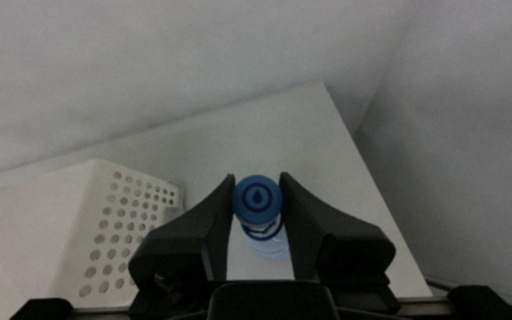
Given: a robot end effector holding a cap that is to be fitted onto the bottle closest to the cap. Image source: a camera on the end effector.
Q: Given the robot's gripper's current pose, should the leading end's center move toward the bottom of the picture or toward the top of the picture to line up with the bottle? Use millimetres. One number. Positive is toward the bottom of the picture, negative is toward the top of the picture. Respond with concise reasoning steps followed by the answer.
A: Leading end at [256, 203], bottle at [257, 213]
Gap along the axis ≈ 4.5 mm
Pushed straight on, it lands at [258, 204]
Its miss has a component of 8.5 px toward the top of the picture
Scale that way ≈ 1.52 px/mm
Offset = 8.5 / 1.52 = 5.6 mm
Answer: 5.6
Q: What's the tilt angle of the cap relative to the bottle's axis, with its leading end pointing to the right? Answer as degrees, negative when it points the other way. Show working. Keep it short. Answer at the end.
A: Leading end at [256, 203]
10 mm back along its center line: [257, 198]
If it were straight, that would be at [253, 200]
The difference has a component of 3.7 px to the right
At about 1.6 px/mm, that's 3.7 / 1.6 = 2.3 mm
Its rear end leans asin(2.3 / 10) = 13° that way, so its leading end points to the left
Answer: -13
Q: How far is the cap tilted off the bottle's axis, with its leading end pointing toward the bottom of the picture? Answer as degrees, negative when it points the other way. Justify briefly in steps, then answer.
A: Leading end at [256, 203]
10 mm back along its center line: [257, 198]
If it were straight, that would be at [253, 200]
The difference has a component of 1.3 px toward the top of the picture
At about 1.64 px/mm, that's 1.3 / 1.64 = 0.8 mm
Its rear end leans asin(0.8 / 10) = 5° that way, so its leading end points toward the bottom of the picture
Answer: 5
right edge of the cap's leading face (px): [280, 204]
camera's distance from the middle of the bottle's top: 11.5 cm
